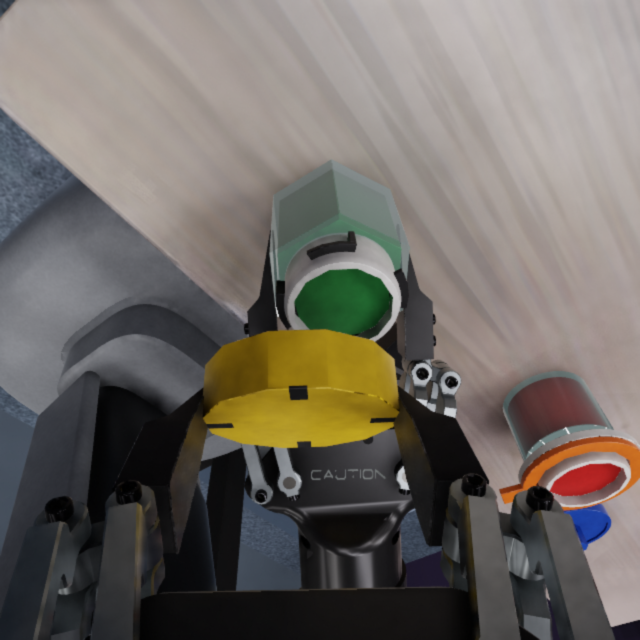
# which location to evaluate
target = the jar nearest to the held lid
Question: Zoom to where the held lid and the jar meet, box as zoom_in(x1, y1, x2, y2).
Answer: zoom_in(130, 200, 510, 580)
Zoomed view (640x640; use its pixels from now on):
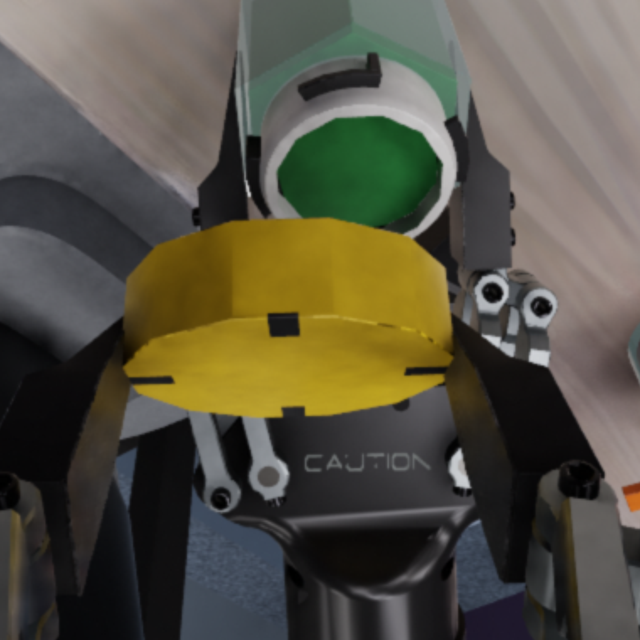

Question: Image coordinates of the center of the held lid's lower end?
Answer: (287, 288)

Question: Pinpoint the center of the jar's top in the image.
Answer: (359, 185)

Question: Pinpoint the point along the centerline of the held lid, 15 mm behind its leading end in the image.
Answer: (289, 360)

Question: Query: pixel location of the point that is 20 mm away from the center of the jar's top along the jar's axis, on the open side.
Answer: (366, 243)

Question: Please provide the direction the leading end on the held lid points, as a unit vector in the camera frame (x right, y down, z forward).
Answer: [-0.04, -0.88, 0.48]

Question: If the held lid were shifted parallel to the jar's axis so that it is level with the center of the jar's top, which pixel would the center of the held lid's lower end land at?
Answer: (286, 186)

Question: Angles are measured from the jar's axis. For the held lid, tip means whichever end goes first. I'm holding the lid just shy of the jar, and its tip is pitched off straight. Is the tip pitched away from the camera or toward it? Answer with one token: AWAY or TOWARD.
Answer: TOWARD

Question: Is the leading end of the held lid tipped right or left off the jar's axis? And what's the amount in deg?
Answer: Right, 1°

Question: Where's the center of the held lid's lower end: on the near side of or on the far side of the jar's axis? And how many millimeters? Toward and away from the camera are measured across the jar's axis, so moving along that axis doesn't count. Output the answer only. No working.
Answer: Near side, 1.3 mm
